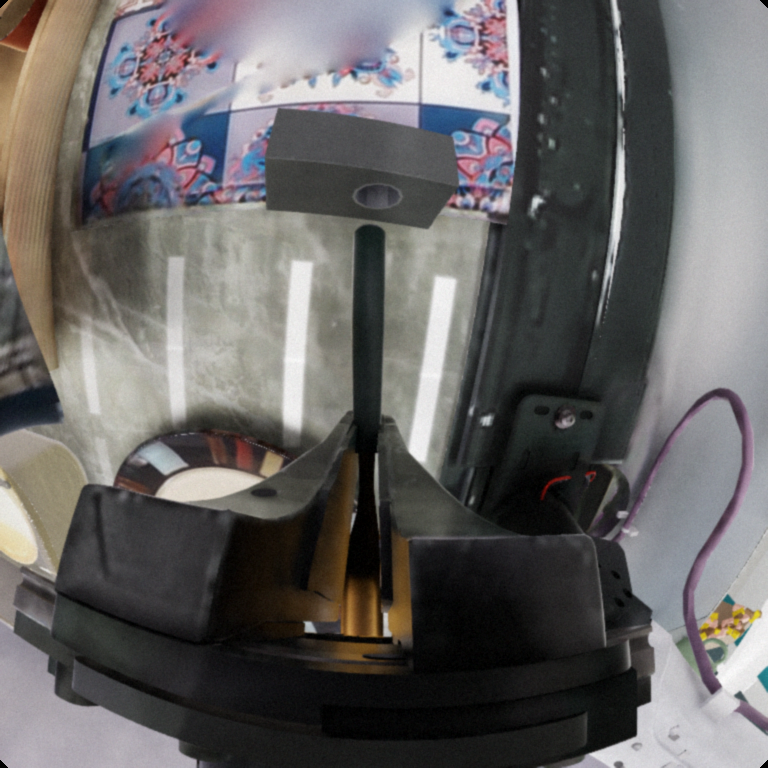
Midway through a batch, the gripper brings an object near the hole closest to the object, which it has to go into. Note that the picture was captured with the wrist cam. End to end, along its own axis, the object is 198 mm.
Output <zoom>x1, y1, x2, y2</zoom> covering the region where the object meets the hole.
<zoom>290, 130, 500, 340</zoom>
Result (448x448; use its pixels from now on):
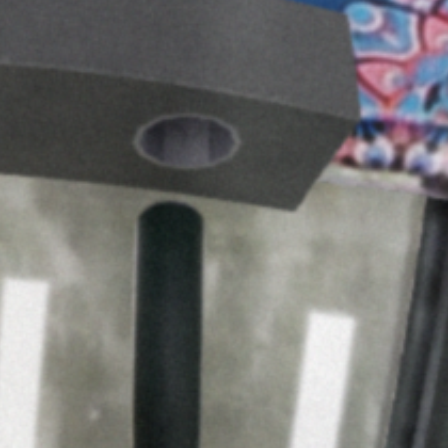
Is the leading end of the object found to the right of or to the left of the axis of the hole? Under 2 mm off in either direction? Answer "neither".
Left
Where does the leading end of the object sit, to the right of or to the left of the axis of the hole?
Left
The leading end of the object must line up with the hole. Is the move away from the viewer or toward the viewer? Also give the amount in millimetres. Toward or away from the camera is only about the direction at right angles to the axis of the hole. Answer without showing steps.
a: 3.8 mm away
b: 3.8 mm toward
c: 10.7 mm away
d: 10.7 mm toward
d
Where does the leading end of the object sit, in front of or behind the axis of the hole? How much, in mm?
Behind, 10.7 mm
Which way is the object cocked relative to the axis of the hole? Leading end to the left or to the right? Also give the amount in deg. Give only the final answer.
0 degrees
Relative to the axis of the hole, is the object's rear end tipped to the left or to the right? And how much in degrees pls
0 degrees
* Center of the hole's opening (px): x=186, y=142
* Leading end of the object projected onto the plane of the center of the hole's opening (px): x=172, y=174
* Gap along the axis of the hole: 8.5 mm
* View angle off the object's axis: 56 degrees
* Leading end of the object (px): x=170, y=208
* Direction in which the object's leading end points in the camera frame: [0.01, -0.99, 0.16]
